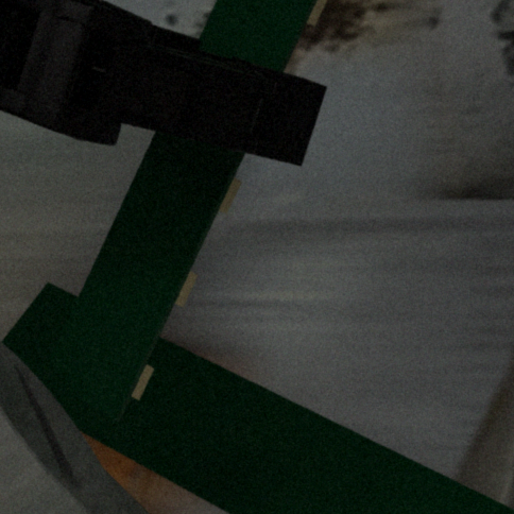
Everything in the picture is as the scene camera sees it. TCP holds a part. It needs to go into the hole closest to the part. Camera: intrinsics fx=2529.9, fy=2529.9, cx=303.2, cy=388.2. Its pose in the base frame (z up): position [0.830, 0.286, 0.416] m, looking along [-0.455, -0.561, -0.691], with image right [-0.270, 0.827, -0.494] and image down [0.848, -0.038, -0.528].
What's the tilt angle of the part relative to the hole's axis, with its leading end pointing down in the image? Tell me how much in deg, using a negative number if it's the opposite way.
28

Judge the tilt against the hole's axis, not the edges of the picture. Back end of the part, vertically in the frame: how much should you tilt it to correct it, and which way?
28°, down

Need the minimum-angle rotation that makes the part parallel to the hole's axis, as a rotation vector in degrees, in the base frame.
[-14, -12, -21]

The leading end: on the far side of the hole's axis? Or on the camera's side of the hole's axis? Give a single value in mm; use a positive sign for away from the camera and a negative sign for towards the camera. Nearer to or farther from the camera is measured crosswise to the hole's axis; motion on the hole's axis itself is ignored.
-0.3

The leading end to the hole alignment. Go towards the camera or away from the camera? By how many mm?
0.3 mm away

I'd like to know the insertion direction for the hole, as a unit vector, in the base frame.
[0.67, -0.75, 0.00]

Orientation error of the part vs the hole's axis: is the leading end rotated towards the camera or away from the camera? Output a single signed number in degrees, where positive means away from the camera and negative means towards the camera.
-4

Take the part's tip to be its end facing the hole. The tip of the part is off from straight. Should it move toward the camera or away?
away
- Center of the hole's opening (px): (46, 426)
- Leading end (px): (82, 400)
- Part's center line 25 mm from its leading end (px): (131, 295)
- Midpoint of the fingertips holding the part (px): (246, 100)
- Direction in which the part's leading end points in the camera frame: [-0.43, 0.90, 0.06]
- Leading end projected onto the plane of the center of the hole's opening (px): (47, 427)
